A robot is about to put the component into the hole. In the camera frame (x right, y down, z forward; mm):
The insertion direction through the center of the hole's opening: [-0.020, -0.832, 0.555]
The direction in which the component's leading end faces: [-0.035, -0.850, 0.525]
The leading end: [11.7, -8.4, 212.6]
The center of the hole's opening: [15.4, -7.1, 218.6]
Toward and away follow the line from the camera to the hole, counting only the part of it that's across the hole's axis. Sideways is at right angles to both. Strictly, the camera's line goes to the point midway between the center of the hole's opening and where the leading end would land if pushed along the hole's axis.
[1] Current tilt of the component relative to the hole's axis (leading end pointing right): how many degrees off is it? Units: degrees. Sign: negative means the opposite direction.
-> -0.7
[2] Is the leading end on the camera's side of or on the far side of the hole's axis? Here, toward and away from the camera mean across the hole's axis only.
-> camera's side
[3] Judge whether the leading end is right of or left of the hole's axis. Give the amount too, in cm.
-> left, 0.3 cm
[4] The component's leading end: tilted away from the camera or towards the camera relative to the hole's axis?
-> towards
